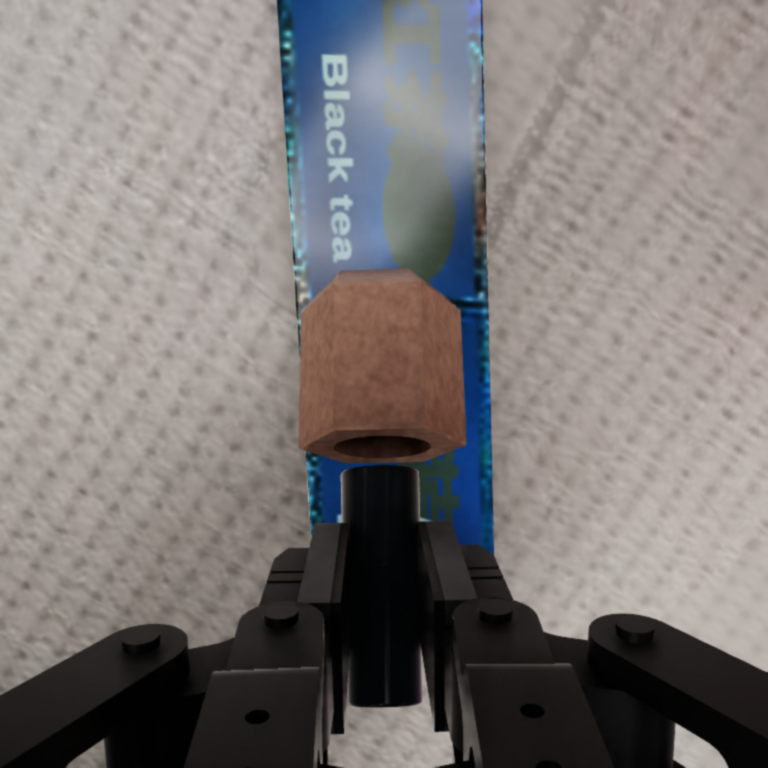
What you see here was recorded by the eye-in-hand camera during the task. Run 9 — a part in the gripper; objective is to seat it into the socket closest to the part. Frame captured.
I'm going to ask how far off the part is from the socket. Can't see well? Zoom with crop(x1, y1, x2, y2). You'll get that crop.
crop(180, 388, 560, 768)
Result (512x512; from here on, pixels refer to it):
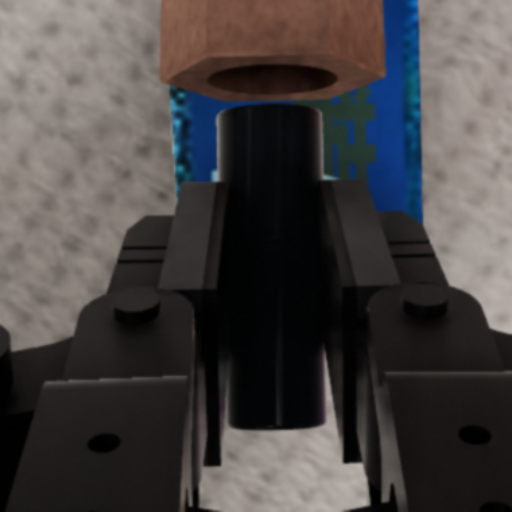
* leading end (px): [269, 113]
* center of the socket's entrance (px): [272, 80]
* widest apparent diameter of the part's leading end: 105 px
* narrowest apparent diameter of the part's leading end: 20 px
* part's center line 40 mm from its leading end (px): [275, 394]
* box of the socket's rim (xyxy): [207, 64, 337, 94]
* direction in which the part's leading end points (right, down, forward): [-0.02, -0.95, 0.30]
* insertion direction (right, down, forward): [-0.01, -0.95, 0.31]
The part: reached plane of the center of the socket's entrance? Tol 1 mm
no
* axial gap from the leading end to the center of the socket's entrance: 5 mm
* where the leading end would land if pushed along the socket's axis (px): [268, 84]
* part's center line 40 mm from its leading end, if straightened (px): [272, 395]
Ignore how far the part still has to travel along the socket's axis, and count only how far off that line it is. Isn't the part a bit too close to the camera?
No
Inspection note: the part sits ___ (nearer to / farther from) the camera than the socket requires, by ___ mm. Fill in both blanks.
Farther from, 3 mm
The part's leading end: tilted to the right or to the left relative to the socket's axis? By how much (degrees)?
left, 0.6°
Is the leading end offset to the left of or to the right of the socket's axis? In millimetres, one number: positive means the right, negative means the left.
-1
